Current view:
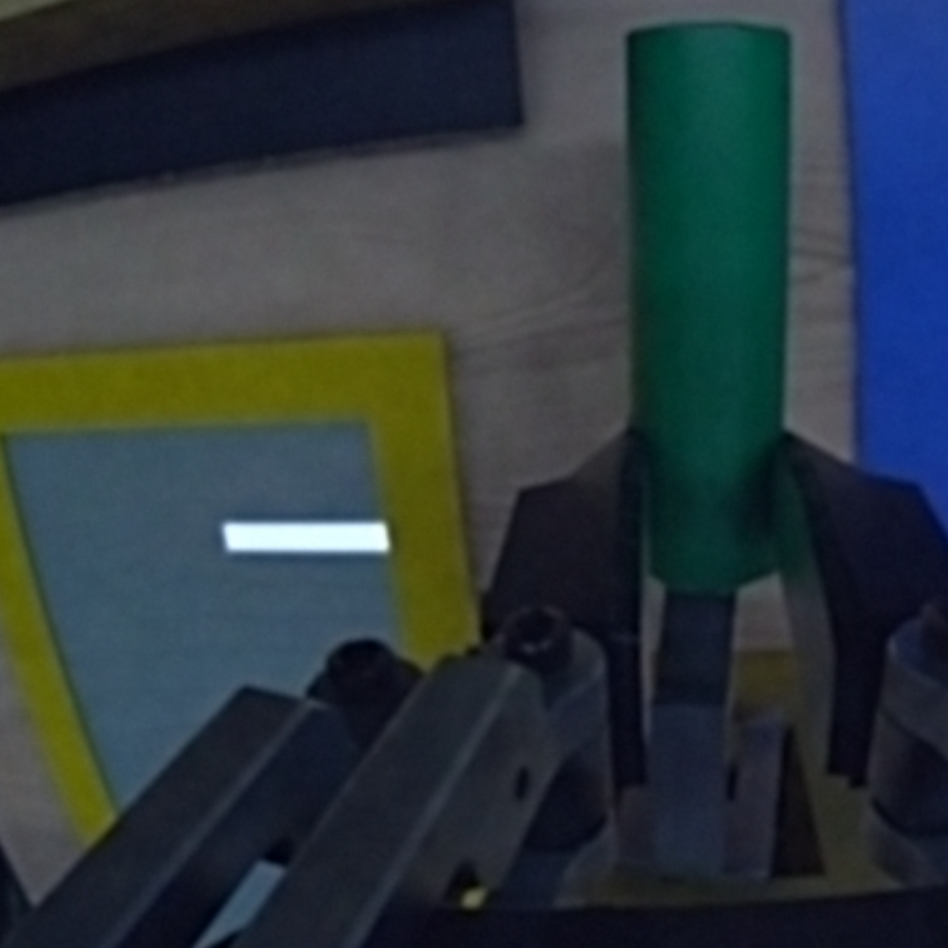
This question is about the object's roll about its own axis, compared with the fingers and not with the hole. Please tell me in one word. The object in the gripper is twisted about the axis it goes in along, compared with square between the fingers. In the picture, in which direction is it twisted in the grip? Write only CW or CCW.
CW
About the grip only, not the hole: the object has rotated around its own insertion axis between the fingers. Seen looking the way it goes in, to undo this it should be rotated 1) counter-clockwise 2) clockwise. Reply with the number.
1
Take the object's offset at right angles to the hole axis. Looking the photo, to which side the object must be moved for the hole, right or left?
Right
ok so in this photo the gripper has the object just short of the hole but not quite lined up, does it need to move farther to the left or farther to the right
farther to the right
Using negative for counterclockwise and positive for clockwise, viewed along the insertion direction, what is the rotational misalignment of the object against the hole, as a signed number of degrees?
+9°
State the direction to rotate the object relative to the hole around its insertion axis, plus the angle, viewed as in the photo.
counterclockwise, 9°
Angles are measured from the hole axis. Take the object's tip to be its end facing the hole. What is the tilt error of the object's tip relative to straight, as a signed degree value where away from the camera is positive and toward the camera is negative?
+2°
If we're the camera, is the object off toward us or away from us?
toward us
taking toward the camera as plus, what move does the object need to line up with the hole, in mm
-2.5 mm
